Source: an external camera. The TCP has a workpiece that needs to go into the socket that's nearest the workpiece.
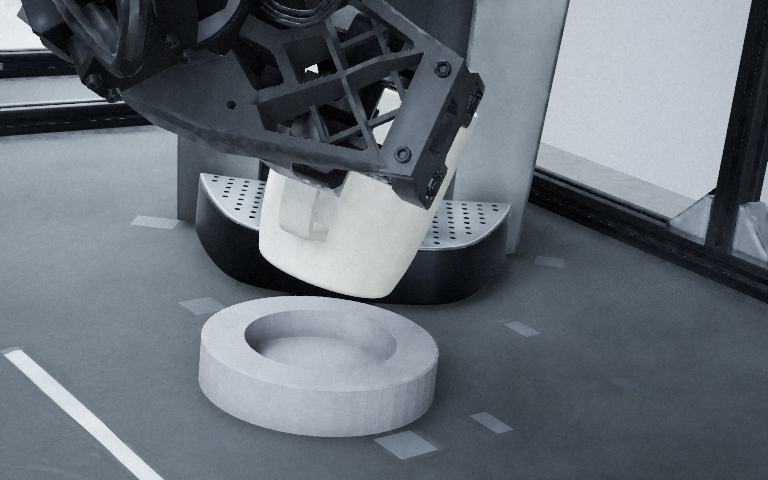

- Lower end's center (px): [323, 272]
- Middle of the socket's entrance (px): [320, 338]
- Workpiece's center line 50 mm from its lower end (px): [361, 165]
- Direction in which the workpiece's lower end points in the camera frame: [-0.33, 0.92, 0.19]
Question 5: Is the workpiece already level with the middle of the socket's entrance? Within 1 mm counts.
No
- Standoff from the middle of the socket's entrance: 39 mm
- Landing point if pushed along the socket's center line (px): [316, 355]
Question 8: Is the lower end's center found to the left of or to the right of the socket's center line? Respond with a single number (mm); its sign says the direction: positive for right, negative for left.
-1
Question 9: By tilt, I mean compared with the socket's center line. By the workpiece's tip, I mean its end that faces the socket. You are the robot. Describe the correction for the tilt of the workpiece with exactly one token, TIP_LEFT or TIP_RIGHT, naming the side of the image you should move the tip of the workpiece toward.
TIP_RIGHT
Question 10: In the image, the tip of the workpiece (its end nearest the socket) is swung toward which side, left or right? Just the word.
left
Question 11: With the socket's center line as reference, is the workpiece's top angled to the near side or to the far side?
Far side
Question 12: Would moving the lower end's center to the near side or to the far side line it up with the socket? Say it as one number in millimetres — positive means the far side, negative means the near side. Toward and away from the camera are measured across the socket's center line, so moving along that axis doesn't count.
20
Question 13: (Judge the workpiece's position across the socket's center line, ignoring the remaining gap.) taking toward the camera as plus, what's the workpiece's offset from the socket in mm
+20 mm
